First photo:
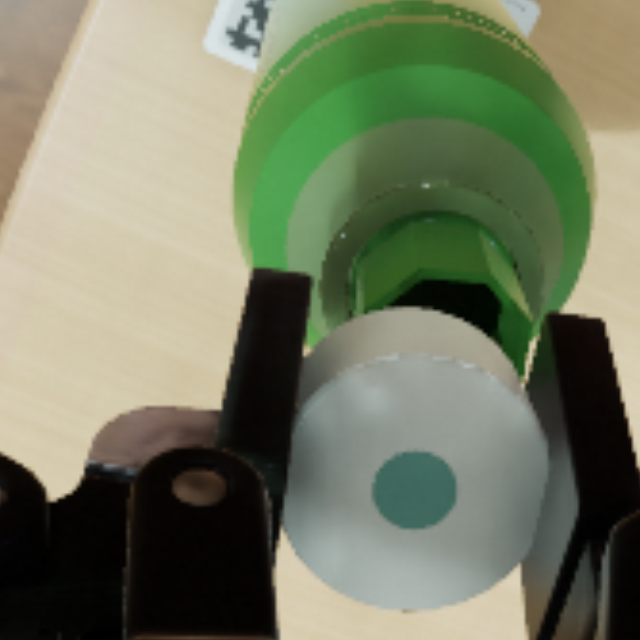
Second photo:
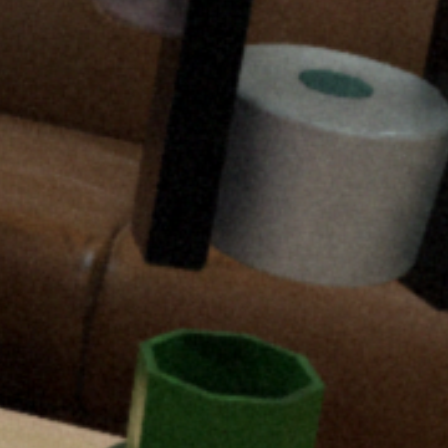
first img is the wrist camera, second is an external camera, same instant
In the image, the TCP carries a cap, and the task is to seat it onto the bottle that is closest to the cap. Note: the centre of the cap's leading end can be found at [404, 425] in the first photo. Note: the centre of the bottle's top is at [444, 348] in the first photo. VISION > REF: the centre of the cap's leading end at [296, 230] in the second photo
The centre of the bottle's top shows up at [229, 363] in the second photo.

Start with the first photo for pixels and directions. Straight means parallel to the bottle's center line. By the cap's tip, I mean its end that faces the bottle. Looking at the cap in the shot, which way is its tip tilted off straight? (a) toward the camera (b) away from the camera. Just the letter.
b
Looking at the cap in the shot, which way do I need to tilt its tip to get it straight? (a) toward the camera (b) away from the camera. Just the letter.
a
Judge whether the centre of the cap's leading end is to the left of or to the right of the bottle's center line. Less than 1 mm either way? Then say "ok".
left
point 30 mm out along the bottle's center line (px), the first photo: [468, 468]
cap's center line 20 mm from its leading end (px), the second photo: [334, 88]
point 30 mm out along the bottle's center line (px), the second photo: [263, 144]
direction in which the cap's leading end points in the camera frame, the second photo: [-0.12, 0.90, 0.43]
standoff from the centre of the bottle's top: 18.7 mm
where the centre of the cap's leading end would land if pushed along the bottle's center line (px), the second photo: [275, 363]
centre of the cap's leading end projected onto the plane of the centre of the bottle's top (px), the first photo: [396, 354]
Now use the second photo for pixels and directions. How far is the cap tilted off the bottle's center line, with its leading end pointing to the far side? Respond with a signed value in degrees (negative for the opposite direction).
10.0
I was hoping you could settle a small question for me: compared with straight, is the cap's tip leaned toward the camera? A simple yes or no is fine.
No
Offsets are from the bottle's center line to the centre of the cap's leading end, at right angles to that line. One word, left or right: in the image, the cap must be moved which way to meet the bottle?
left
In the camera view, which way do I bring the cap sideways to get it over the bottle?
To the left
